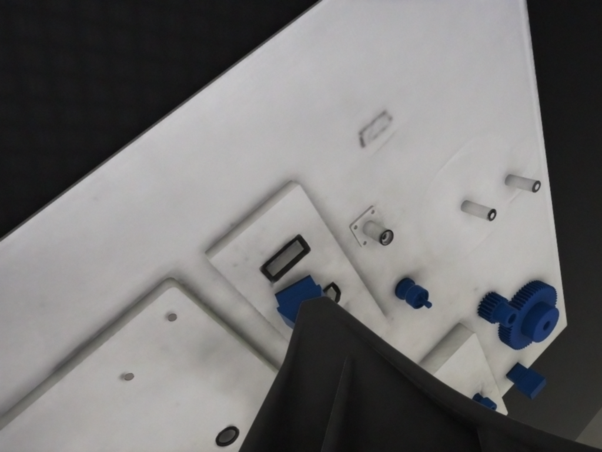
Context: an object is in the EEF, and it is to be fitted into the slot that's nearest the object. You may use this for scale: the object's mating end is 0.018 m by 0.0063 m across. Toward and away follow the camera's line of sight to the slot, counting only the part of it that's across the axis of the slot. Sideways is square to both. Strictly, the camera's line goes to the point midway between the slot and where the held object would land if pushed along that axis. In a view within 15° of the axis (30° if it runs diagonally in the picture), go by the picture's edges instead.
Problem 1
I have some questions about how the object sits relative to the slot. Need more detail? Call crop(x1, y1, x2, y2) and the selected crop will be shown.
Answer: crop(230, 200, 380, 350)
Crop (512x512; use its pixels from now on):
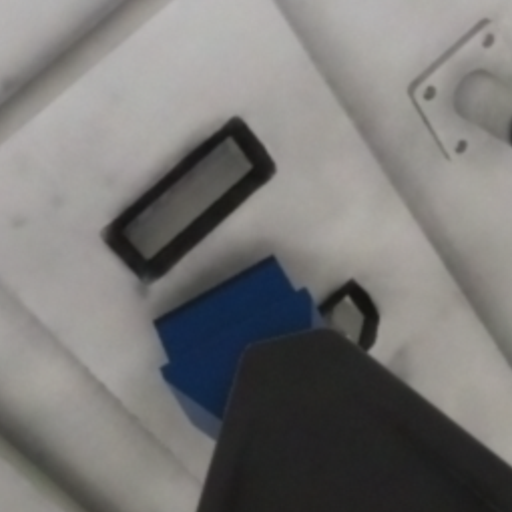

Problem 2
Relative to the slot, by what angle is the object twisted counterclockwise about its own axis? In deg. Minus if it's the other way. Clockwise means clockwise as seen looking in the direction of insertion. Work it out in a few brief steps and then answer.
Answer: Across its leading end, its midline runs from (162, 336) to (281, 270)
Matched to the slot, that would run from (166, 342) to (277, 263)
So it's rolled about 8° clockwise
So: -8

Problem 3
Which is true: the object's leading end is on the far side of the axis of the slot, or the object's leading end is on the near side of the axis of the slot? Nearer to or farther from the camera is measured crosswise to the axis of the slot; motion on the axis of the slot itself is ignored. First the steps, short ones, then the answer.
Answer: Leading end at (222, 303), slot at (189, 199)
Gap along the axis ≈ 7.5 mm
Pushed straight in, it lands at (197, 277)
Its miss has a component of 60.6 px to the far side
Scale that way ≈ 5.87 px/mm
Offset = 60.6 / 5.87 = 10.3 mm
So: Far side

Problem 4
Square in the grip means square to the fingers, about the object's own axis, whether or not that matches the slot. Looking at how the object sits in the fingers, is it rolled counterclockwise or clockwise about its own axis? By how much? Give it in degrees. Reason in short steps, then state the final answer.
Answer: Across its leading end, its midline runs from (162, 336) to (281, 270)
Square in the fingers, that would run from (166, 342) to (277, 263)
So it's rolled about 8° clockwise
So: Clockwise, 8°

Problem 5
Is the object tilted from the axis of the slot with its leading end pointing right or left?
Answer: Right

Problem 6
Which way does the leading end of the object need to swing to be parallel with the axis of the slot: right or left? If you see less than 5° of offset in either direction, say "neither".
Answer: Left
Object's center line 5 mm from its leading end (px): (233, 326)
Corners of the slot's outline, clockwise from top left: (120, 231), (230, 134), (256, 169), (149, 264)
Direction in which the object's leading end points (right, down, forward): [-0.31, -0.44, 0.84]
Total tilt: 11°
